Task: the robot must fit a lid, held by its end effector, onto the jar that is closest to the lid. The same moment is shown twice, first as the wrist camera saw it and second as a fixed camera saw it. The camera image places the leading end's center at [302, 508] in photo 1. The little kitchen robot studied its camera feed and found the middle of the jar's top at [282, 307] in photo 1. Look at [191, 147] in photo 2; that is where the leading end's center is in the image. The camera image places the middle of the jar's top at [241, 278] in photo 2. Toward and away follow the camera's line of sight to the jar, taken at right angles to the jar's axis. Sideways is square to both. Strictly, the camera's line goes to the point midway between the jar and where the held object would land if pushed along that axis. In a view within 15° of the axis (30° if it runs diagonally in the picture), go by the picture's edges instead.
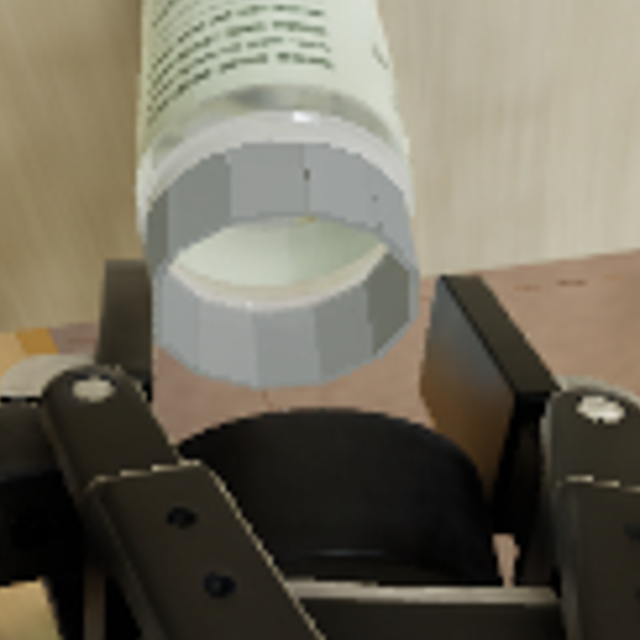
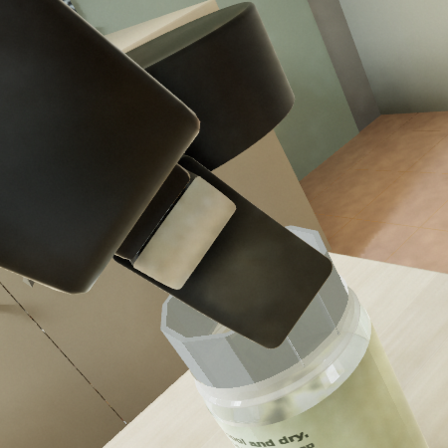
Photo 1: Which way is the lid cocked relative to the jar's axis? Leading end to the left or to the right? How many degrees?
0°
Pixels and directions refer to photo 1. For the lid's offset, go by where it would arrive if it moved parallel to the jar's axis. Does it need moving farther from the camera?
No.
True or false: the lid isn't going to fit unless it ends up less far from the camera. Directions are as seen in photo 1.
True
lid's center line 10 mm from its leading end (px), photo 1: [309, 576]
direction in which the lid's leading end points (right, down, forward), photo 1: [0.00, -0.73, 0.68]
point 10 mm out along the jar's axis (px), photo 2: [221, 244]
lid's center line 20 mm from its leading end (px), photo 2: [139, 55]
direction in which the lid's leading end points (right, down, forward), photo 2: [0.36, 0.77, 0.52]
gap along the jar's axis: 3.15 cm
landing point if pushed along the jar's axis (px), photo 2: [257, 265]
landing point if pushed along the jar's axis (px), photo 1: [286, 328]
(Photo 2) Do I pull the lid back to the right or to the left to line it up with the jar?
left
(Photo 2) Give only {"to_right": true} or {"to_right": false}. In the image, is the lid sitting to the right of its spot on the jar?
{"to_right": true}
